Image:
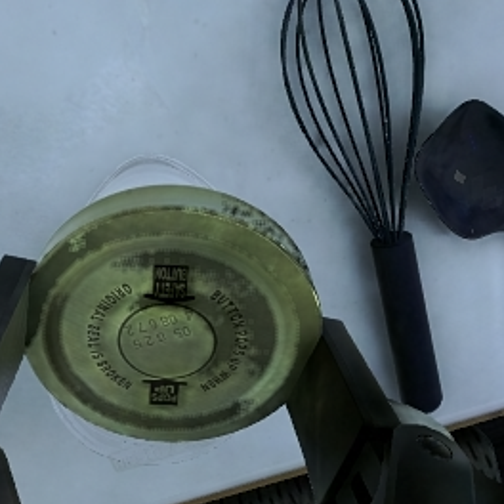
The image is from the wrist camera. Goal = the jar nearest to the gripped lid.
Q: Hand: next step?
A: Tilt the gripped lid's rear end 14° toward the viewer, pivoting on its leading end. Move the gripped lid 4.6 mm to the left and 25.9 mm away from the viewer. Then slide it straight on.
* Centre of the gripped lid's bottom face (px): [169, 316]
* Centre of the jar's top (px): [150, 381]
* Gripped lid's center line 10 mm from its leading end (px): [168, 343]
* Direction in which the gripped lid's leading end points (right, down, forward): [0.06, -0.60, 0.80]
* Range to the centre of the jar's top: 14.6 cm
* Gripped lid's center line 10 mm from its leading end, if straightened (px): [169, 334]
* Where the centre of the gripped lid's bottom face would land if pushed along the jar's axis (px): [168, 294]
